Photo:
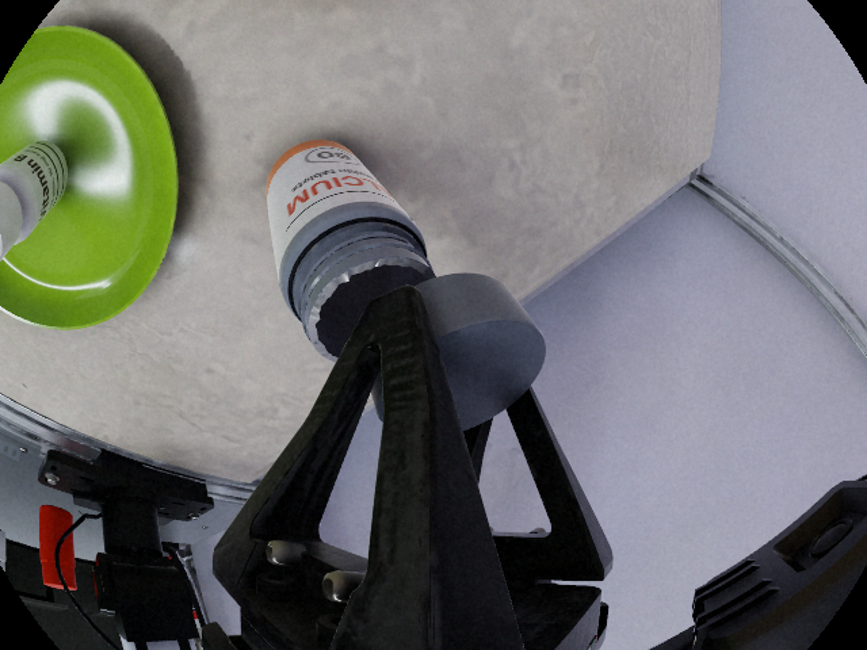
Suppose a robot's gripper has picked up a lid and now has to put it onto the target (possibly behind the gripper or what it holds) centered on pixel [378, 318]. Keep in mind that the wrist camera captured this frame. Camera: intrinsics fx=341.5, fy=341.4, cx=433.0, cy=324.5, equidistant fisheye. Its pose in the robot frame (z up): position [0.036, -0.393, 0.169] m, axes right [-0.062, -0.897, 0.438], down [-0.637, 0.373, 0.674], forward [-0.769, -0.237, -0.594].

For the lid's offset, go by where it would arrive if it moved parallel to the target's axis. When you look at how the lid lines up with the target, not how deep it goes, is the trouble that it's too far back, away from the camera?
Yes
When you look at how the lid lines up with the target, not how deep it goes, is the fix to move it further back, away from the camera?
No
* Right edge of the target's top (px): (440, 282)
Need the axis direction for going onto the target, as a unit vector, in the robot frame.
[0.00, 0.00, -1.00]
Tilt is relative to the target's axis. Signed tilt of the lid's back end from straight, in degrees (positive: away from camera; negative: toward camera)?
-5.8°
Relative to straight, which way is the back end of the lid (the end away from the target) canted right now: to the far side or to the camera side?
Camera side
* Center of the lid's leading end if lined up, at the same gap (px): (391, 344)
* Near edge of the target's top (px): (346, 271)
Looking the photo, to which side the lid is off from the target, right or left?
Right
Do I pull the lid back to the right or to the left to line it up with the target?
left
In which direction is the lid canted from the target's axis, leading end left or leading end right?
Right
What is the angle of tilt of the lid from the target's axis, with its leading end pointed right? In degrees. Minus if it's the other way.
5.2
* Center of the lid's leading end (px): (443, 342)
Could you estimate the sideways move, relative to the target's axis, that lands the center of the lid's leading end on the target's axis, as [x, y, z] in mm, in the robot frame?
[9.0, 15.2, 0.0]
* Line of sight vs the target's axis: 47.9°
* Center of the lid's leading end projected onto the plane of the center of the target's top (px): (428, 319)
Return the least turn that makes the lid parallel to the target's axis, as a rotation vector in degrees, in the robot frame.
[6, -5, 0]
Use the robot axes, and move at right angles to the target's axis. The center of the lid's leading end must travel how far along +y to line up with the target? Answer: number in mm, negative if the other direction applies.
15
